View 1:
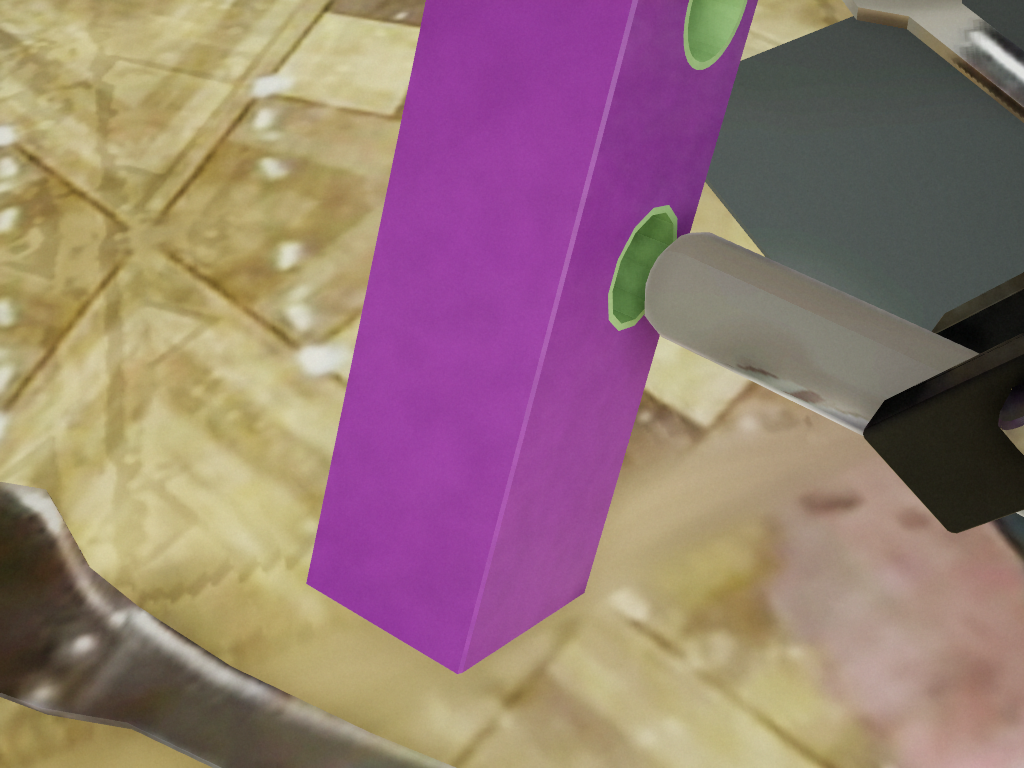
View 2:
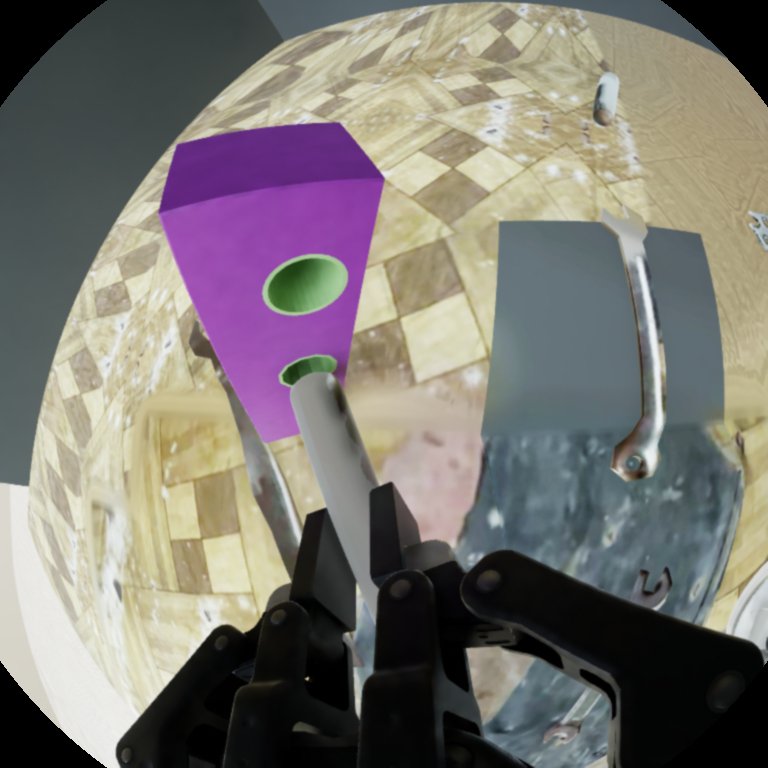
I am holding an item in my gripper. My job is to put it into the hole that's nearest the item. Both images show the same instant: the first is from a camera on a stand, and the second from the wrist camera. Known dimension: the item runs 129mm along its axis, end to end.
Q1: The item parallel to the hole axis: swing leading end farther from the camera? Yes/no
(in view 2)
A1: Yes
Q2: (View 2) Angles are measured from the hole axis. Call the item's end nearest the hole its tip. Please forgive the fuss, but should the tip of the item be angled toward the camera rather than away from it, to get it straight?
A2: No
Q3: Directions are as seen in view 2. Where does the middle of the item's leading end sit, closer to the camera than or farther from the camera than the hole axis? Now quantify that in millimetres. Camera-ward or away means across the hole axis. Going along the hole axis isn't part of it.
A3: Closer, 0.4 mm
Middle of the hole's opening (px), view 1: [643, 268]
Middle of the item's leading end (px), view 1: [656, 270]
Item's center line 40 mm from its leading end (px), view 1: [863, 370]
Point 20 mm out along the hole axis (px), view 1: [744, 309]
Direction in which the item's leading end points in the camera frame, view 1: [-0.81, -0.44, 0.39]
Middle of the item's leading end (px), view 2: [310, 376]
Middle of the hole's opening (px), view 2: [308, 371]
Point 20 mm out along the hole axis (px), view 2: [323, 420]
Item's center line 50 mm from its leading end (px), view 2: [356, 506]
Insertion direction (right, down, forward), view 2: [-0.35, -0.87, 0.35]
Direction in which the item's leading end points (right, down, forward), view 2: [-0.36, -0.89, 0.28]
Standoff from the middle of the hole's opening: 2.3 mm
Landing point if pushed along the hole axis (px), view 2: [308, 371]
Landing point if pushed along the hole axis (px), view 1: [645, 265]
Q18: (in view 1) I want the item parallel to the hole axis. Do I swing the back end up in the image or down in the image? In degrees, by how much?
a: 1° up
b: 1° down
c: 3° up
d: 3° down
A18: c
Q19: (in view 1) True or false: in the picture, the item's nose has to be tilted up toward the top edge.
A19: False
